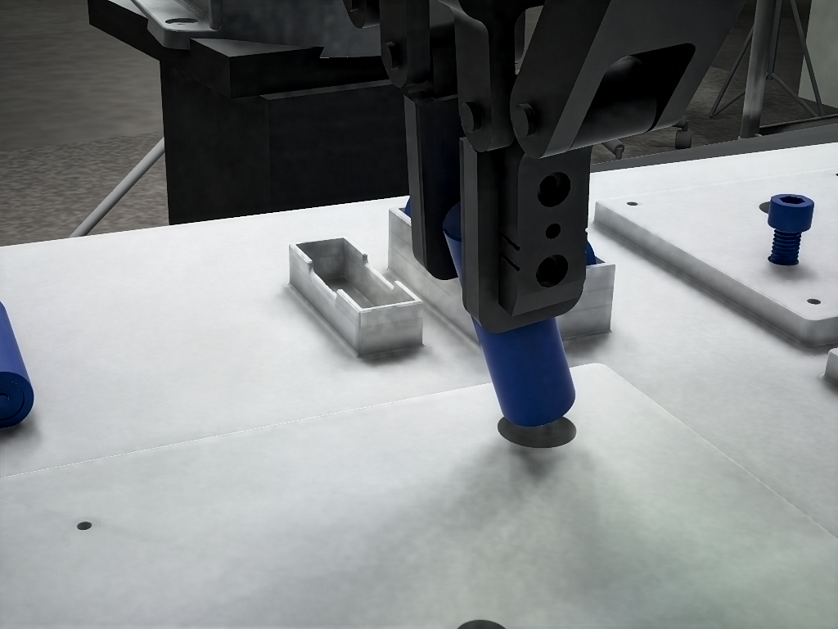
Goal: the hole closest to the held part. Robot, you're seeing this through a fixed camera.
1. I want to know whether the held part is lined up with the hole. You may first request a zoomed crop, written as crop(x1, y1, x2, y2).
crop(430, 310, 670, 550)
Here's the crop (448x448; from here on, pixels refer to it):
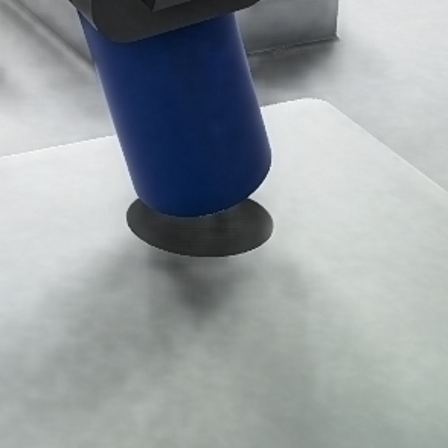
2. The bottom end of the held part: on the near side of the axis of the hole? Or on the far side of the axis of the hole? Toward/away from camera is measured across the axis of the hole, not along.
near side
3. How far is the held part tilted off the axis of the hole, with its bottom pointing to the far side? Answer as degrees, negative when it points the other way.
16.8
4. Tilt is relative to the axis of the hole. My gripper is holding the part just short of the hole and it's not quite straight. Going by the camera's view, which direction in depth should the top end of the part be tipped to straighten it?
Away from the camera
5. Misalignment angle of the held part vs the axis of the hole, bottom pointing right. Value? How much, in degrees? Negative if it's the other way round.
14.9
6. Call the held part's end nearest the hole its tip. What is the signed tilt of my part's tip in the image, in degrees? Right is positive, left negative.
14.9°
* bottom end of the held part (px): (202, 169)
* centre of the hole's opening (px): (199, 219)
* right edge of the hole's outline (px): (273, 225)
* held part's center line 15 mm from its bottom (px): (173, 70)
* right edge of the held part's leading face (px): (272, 161)
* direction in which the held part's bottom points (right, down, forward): [0.27, 0.75, 0.60]
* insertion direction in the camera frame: [-0.02, 0.92, 0.40]
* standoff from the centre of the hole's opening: 8 mm
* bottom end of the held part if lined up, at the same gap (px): (204, 157)
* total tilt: 22.4°
